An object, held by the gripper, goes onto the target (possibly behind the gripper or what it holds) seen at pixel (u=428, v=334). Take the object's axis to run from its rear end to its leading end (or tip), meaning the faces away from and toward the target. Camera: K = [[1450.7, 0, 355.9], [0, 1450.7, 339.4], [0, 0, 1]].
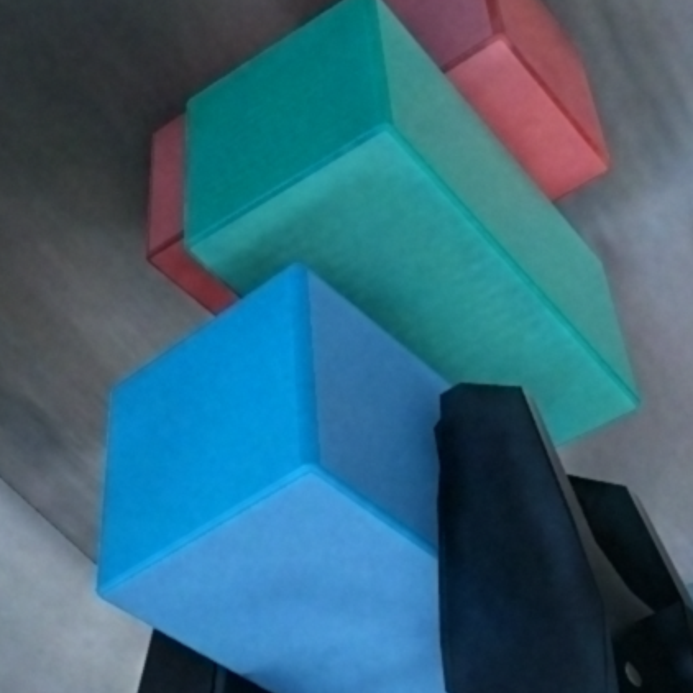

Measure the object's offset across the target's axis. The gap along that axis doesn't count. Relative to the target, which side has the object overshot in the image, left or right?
Left
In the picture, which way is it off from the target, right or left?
left
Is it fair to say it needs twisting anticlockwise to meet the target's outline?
No
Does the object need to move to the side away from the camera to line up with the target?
No
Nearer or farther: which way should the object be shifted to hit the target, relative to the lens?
Nearer
